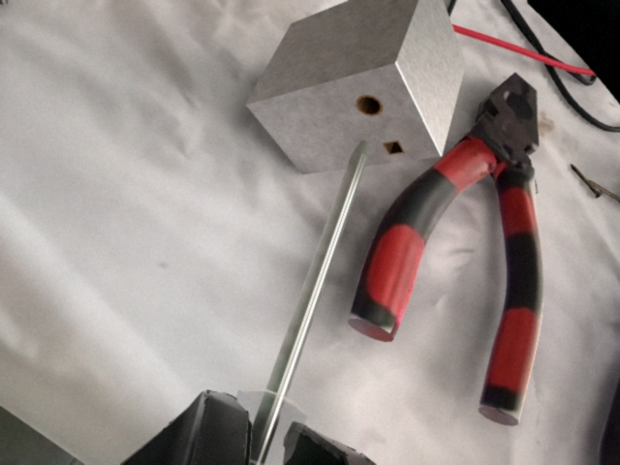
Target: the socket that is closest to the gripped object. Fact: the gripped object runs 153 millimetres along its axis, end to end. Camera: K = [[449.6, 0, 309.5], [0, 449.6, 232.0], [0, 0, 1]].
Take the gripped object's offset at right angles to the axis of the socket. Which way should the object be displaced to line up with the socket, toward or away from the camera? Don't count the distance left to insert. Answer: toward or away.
away
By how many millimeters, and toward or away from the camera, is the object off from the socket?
2.8 mm toward the camera.
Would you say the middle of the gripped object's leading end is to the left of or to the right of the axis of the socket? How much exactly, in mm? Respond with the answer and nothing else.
Right, 2.6 mm
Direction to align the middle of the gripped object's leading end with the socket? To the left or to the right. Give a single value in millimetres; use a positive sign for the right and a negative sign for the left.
-2.6
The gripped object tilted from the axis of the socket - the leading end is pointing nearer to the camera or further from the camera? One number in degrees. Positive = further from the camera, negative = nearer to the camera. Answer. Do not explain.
0
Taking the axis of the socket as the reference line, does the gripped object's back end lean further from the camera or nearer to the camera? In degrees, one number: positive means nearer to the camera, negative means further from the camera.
0
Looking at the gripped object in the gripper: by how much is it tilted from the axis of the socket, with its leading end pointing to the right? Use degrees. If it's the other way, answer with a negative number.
-1
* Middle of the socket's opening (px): [369, 105]
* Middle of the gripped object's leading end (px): [364, 142]
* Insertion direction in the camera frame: [0.33, -0.83, 0.46]
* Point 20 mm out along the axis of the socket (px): [351, 152]
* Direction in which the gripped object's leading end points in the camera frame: [0.31, -0.83, 0.46]
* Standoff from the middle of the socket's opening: 17.3 mm
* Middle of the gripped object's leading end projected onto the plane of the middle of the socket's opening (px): [379, 102]
